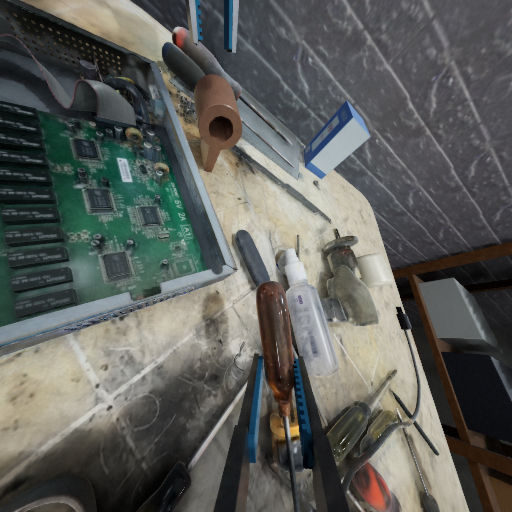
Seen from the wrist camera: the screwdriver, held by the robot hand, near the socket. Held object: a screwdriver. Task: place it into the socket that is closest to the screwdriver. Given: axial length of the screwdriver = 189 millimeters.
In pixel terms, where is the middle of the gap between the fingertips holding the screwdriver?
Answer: x=278, y=365

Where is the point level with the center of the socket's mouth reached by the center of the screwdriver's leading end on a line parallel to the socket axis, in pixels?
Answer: x=230, y=124

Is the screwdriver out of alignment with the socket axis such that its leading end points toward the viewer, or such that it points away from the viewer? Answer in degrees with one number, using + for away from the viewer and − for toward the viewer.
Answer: -3

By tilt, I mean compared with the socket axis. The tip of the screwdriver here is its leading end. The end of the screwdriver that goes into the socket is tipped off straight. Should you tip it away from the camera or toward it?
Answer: away

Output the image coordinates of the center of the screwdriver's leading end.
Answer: x=268, y=281

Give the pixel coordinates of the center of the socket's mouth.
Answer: x=221, y=130

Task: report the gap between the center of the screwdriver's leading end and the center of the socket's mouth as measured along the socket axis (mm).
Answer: 183.5

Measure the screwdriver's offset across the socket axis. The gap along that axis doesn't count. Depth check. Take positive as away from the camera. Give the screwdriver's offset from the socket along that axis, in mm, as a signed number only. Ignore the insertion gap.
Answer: -3.8

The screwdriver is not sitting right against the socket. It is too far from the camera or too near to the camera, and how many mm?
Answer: Too near to the camera, by 3.8 mm.

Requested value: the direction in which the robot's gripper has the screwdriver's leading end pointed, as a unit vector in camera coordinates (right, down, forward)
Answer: [-0.11, -0.97, 0.23]

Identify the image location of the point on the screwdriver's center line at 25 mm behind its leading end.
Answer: x=272, y=313

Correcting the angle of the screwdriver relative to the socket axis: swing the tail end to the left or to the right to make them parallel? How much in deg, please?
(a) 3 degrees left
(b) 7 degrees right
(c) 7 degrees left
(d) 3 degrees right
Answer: b

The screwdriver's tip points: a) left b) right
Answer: b
